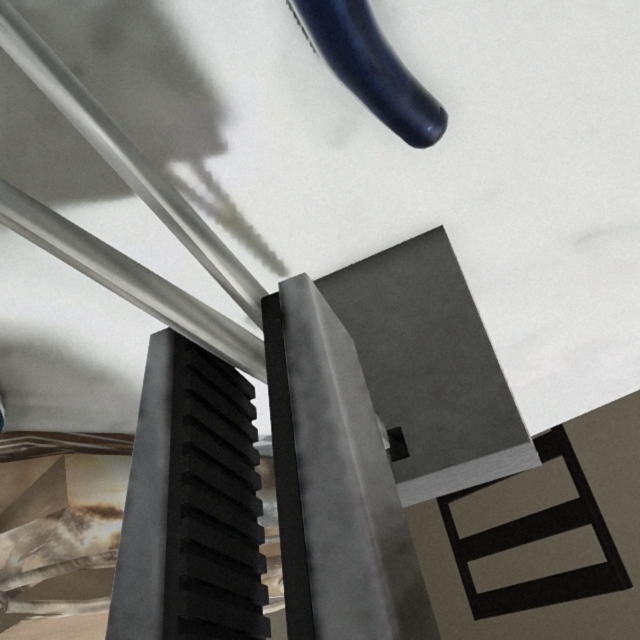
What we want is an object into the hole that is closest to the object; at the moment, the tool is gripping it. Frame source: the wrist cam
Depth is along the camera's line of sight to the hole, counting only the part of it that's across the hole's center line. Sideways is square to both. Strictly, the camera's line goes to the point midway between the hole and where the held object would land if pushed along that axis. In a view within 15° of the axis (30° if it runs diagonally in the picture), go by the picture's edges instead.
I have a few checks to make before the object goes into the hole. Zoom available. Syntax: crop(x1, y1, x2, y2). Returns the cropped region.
crop(350, 400, 450, 500)
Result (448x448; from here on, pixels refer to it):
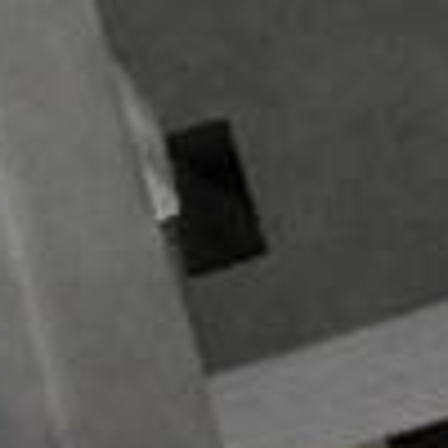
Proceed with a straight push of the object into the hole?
No. Swing the object's tail end 3.2° down in the image and 3.1° towards the camera, pivoting on its leading end. Then push it straight in.
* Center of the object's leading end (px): (147, 168)
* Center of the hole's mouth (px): (207, 197)
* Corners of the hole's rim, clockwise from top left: (147, 141), (226, 114), (268, 254), (186, 281)
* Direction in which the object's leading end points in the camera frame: [0.41, 0.42, 0.81]
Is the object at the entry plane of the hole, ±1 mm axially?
No
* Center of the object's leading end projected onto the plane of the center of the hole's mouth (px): (206, 204)
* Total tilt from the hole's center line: 4.5°
